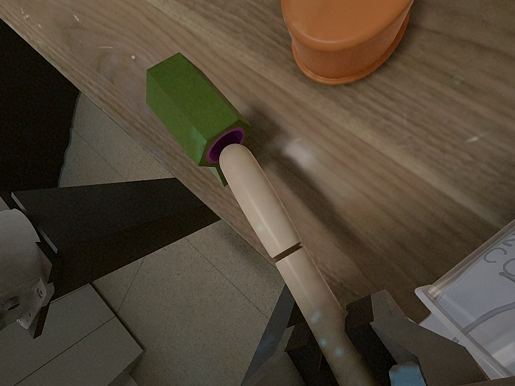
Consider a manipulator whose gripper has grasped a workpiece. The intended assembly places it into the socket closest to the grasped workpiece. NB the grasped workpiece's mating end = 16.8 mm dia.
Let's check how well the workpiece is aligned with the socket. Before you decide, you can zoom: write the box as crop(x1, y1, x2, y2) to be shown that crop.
crop(190, 110, 370, 290)
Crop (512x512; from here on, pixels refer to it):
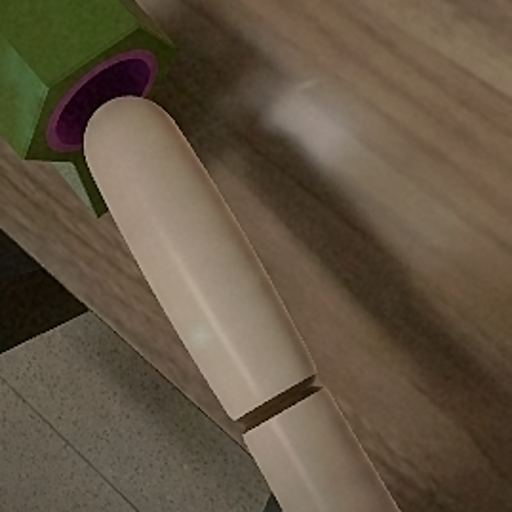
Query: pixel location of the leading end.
(111,110)
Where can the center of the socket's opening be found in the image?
(104,103)
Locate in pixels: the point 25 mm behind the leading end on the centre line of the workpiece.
(178,227)
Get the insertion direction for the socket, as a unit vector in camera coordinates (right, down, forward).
[-0.64, -0.75, 0.15]
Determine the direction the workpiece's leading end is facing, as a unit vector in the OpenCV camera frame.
[-0.47, -0.82, 0.33]
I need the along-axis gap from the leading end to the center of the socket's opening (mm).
1.9
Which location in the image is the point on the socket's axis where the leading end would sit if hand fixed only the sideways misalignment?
(111,111)
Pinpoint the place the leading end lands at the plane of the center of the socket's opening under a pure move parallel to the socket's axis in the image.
(105,102)
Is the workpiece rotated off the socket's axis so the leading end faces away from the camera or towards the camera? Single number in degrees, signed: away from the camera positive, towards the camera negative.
12
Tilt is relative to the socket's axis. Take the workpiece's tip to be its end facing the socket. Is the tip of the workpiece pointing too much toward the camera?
No
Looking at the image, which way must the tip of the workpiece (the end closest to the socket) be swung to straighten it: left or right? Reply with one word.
left
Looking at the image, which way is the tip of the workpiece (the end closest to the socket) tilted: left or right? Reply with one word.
right
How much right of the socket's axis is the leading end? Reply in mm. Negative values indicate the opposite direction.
0.3
